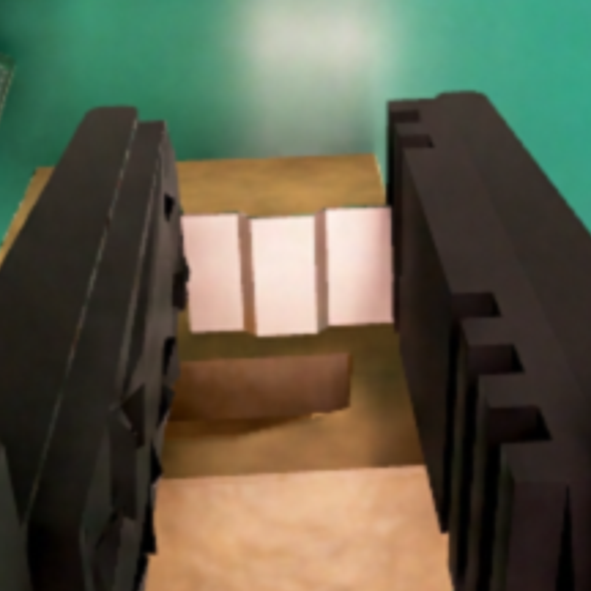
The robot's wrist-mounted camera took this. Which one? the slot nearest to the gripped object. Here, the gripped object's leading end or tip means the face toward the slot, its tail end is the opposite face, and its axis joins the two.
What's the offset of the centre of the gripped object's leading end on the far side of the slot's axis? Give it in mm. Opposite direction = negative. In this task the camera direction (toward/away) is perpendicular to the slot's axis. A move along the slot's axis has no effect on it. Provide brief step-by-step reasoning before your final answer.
Leading end at [295, 322], slot at [208, 397]
Gap along the axis ≈ 4.3 mm
Pushed straight in, it lands at [297, 366]
Its miss has a component of 23.8 px away from the camera
Scale that way ≈ 8.54 px/mm
Offset = 23.8 / 8.54 = 2.8 mm
=> 2.8
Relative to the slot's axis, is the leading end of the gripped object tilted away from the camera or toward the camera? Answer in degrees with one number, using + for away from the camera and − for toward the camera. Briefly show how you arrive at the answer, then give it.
If it were straight, the gripped object would be seen about 53° from end-on
It's seen about 55° from end-on
Its tail end leans 55 - 53 = 2° away from the camera, so its leading end points toward the camera
=> -2
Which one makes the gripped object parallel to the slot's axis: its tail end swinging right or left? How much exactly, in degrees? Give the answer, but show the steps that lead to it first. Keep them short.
Leading end at [295, 322]
10 mm back along its center line: [291, 209]
If it were straight, that would be at [292, 211]
The difference has a component of 0.4 px left
At about 13.53 px/mm, that's 0.4 / 13.53 = 0.0 mm
Its tail end leans asin(0.0 / 10) = 0° that way
=> 0°
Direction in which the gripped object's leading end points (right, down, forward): [0.03, 0.92, 0.38]
